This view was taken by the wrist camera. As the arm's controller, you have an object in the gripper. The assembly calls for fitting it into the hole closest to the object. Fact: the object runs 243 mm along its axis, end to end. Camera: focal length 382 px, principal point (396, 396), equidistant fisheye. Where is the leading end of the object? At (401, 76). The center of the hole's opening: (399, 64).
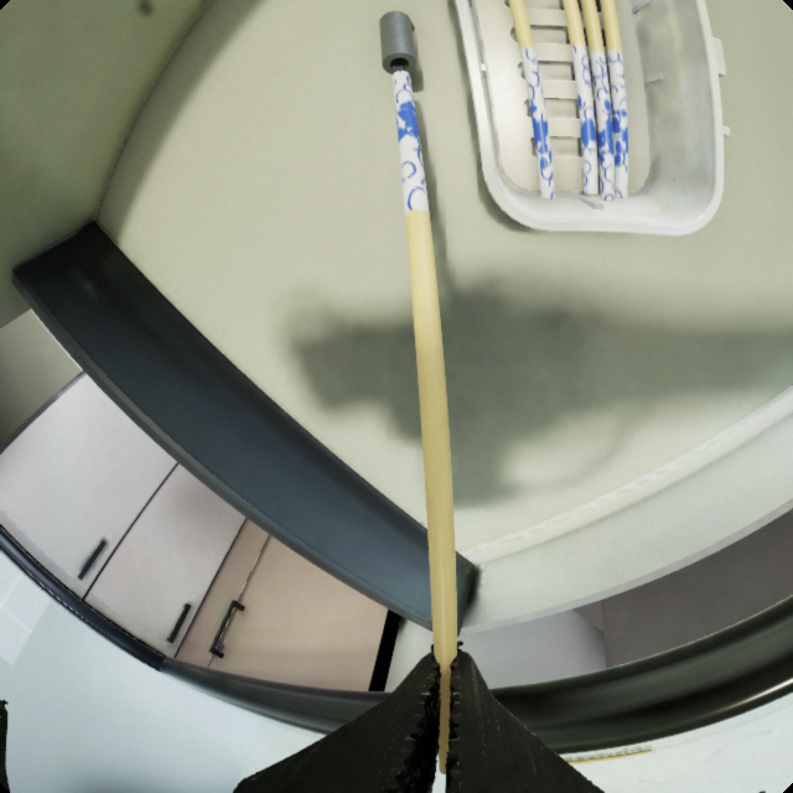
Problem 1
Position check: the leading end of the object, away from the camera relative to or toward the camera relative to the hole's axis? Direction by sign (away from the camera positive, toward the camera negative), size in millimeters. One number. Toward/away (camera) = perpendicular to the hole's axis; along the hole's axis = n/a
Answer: -0.4

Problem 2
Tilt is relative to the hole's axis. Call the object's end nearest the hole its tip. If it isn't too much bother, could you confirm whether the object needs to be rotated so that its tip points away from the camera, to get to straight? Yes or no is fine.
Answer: No

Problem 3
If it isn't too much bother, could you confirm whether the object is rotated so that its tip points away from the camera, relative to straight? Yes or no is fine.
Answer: Yes
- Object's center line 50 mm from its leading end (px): (410, 156)
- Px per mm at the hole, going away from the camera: 1.6
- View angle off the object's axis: 33 deg
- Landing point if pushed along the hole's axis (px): (399, 63)
